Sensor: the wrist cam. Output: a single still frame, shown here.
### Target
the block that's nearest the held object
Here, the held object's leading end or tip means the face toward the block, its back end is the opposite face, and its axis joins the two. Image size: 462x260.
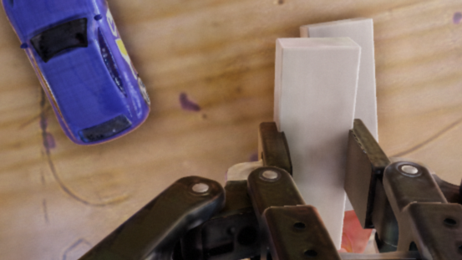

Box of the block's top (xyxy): [306, 18, 382, 215]
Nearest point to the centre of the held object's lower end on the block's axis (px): (357, 130)
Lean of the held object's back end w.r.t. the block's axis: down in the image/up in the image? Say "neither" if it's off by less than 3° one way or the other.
Down
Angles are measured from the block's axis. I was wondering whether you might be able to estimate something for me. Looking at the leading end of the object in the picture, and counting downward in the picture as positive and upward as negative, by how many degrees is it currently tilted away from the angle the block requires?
-8°
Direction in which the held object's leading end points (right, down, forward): [-0.03, -0.41, 0.91]
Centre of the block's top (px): (346, 122)
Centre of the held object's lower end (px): (306, 141)
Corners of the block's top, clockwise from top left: (306, 27), (374, 18), (382, 206), (321, 215)
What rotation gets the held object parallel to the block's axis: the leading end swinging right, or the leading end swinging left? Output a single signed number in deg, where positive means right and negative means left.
-2
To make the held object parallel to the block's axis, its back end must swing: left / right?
Right
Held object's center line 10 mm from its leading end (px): (311, 153)
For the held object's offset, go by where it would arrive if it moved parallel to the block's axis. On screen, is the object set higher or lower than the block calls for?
lower
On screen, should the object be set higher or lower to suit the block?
higher
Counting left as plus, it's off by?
18.4 mm
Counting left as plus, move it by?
-18.4 mm
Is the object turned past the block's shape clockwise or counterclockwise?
clockwise
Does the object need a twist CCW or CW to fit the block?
It needs a 7° twist CCW.
